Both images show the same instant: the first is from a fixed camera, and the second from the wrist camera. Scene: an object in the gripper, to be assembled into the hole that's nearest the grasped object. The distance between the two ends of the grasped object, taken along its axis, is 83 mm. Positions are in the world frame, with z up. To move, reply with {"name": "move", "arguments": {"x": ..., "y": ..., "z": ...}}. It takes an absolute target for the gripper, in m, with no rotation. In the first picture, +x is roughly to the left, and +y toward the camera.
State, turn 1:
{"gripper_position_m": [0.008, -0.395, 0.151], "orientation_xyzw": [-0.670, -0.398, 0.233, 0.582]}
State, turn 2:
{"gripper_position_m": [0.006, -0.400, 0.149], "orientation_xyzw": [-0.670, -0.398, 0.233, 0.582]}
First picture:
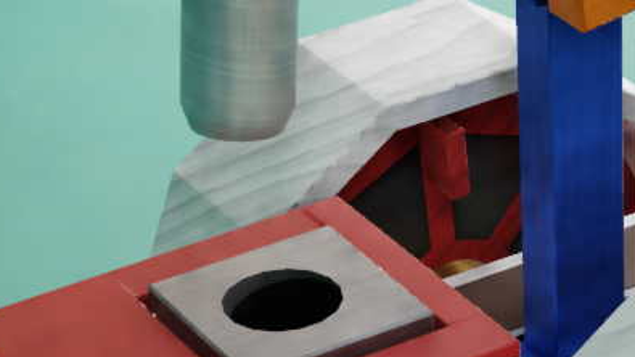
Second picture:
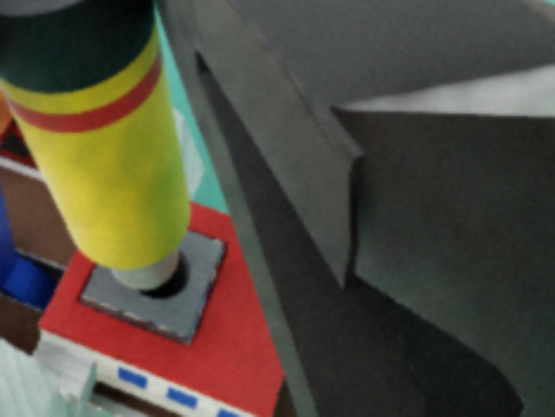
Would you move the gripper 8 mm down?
{"name": "move", "arguments": {"x": 0.006, "y": -0.400, "z": 0.141}}
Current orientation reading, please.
[-0.670, -0.398, 0.233, 0.582]
